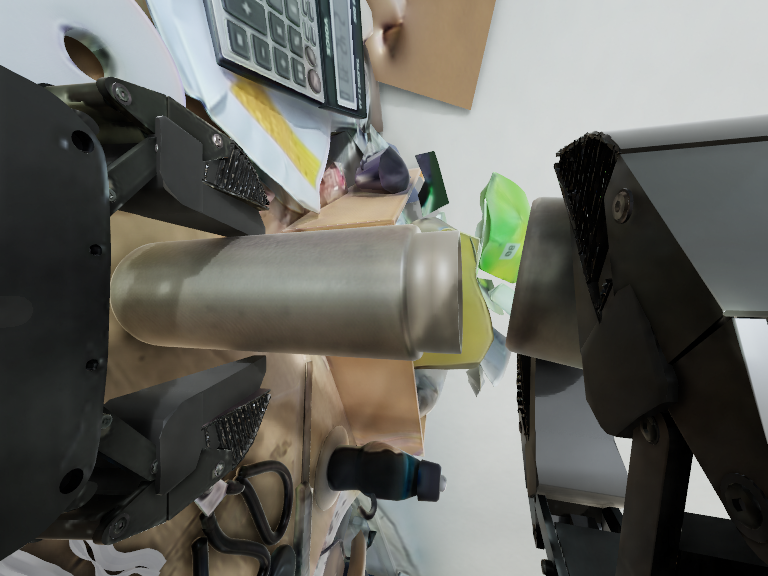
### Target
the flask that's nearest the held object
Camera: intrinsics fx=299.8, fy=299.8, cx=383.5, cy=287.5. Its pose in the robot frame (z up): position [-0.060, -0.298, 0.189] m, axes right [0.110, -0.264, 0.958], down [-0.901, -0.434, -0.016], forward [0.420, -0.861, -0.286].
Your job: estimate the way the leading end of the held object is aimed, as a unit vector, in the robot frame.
[0.23, -0.04, -0.97]
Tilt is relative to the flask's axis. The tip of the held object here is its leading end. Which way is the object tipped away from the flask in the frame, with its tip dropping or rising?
rising
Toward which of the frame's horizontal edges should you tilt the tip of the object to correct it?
Toward the bottom edge
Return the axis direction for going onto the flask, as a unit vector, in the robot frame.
[0.00, 0.00, -1.00]
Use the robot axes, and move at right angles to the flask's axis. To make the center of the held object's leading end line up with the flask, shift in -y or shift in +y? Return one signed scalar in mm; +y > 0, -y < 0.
-4.8
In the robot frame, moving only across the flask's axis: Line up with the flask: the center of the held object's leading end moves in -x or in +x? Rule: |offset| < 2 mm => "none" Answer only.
-x
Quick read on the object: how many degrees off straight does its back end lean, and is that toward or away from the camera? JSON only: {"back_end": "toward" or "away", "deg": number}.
{"back_end": "toward", "deg": 8.2}
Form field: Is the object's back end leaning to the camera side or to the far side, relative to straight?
The back end leans 8.2° to the camera side.
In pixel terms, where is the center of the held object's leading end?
x=518, y=275
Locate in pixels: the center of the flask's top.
x=460, y=293
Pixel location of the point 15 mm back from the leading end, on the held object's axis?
x=560, y=281
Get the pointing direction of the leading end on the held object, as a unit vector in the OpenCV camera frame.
[-0.90, -0.17, 0.41]
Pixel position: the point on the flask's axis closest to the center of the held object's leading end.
x=518, y=292
